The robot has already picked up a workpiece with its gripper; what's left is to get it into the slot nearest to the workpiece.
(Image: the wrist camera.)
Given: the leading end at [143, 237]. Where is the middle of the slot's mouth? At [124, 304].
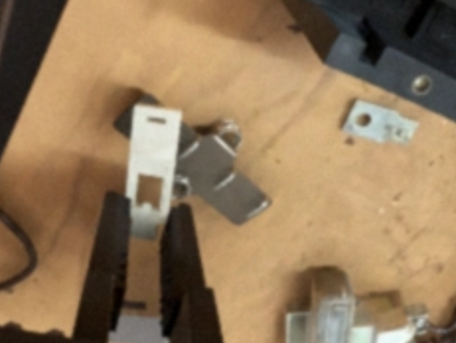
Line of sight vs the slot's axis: 39°
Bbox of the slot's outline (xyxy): [102, 298, 146, 310]
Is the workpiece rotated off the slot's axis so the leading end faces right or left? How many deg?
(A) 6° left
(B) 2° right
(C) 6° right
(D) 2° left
B
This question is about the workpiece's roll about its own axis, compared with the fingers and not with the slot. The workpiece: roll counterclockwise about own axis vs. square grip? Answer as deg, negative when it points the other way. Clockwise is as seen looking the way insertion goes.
-13
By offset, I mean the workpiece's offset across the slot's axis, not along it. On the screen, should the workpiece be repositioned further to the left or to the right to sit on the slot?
It should be repositioned further to the left.
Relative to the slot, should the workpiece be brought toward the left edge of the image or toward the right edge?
It should be brought toward the left edge.
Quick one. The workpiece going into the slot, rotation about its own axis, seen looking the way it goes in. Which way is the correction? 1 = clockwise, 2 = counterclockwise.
2
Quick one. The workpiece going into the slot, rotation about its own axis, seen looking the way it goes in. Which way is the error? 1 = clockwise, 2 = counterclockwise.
1
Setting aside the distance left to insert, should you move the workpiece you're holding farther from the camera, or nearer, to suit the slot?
Nearer
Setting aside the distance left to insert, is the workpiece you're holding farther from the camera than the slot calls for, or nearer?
Farther
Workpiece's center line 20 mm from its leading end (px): [150, 174]
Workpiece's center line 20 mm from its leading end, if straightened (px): [151, 184]
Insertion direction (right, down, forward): [-0.11, 0.74, 0.66]
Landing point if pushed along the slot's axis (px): [136, 282]
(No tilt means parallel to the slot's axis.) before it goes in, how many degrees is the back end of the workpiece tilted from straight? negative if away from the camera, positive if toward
-14°
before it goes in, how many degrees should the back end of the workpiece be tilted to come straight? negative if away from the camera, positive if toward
+14°
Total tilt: 15°
